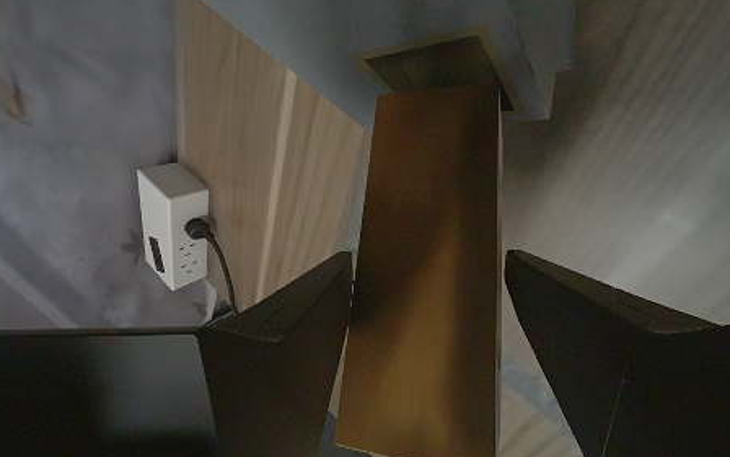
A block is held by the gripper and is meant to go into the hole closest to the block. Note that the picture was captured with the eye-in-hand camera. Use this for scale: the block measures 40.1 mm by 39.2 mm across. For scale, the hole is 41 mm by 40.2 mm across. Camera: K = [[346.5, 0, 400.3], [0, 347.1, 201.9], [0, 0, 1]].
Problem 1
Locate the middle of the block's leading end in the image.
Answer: (445, 119)

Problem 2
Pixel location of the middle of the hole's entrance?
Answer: (442, 85)

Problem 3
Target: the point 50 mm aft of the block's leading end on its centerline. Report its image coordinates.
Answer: (437, 252)

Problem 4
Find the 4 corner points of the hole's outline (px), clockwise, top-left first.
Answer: (363, 59), (477, 34), (515, 110), (419, 118)

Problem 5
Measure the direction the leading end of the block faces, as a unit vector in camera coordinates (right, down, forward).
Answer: [0.09, -0.96, 0.28]

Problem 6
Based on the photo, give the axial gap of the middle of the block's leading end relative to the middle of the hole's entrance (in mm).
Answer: 7.7 mm

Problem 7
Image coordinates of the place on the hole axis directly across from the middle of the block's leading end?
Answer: (437, 105)

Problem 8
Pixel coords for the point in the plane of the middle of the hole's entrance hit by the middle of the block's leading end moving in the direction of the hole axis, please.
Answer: (449, 100)

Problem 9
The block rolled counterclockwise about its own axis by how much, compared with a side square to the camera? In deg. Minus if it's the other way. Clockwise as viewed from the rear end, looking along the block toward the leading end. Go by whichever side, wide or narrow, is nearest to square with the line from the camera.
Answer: 12

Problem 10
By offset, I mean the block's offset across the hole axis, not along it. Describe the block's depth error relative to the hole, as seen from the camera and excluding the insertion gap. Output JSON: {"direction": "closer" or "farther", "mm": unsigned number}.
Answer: {"direction": "farther", "mm": 8.9}

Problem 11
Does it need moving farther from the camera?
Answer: No.

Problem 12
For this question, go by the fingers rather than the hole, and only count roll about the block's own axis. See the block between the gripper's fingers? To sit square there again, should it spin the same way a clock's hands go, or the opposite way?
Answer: It should spin the same way as a clock's hands, by 19°.

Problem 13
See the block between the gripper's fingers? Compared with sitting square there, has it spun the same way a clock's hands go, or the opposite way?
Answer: It has spun the opposite way to a clock's hands, by 19°.

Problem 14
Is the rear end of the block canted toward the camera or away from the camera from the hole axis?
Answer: toward

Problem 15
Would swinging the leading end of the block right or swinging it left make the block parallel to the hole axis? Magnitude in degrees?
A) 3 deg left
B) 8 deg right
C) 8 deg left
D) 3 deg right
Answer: B

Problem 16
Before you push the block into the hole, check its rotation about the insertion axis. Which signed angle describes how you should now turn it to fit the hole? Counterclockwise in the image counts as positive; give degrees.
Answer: +14°

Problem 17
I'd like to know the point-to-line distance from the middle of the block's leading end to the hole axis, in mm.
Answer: 9.6 mm
